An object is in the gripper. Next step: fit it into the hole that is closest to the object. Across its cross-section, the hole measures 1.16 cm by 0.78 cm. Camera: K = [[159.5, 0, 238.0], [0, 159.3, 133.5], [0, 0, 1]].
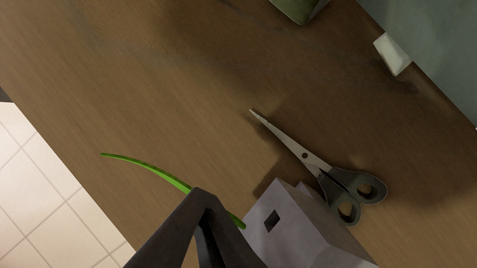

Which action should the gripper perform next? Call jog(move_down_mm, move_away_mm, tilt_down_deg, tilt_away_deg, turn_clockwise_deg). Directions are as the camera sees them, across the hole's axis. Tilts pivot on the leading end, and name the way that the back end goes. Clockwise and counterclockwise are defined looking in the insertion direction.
jog(-8.5, -0.4, 9, -14, -24)
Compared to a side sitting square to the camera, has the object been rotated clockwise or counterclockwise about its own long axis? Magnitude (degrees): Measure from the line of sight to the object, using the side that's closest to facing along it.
Hard to tell from this view: somewhere between 17 deg counterclockwise and 51 deg counterclockwise. I'd look again from closer, or from another side.
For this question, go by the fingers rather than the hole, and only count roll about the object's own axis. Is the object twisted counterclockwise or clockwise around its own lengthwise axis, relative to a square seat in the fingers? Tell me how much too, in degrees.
Unclear from this view: somewhere between 42 deg clockwise and 8 deg clockwise. I'd look again from closer, or from another side.
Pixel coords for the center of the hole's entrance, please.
(271, 220)
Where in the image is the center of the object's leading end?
(245, 227)
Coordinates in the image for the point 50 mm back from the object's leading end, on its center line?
(166, 178)
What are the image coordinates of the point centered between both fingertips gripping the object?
(200, 197)
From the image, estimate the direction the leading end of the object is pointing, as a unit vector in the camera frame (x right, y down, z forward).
[0.82, 0.57, 0.09]
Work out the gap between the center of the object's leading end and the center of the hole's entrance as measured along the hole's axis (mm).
17 mm
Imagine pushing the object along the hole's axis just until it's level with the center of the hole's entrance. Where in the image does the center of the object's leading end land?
(267, 236)
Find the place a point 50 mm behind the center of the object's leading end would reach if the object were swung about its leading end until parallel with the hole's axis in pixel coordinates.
(157, 193)
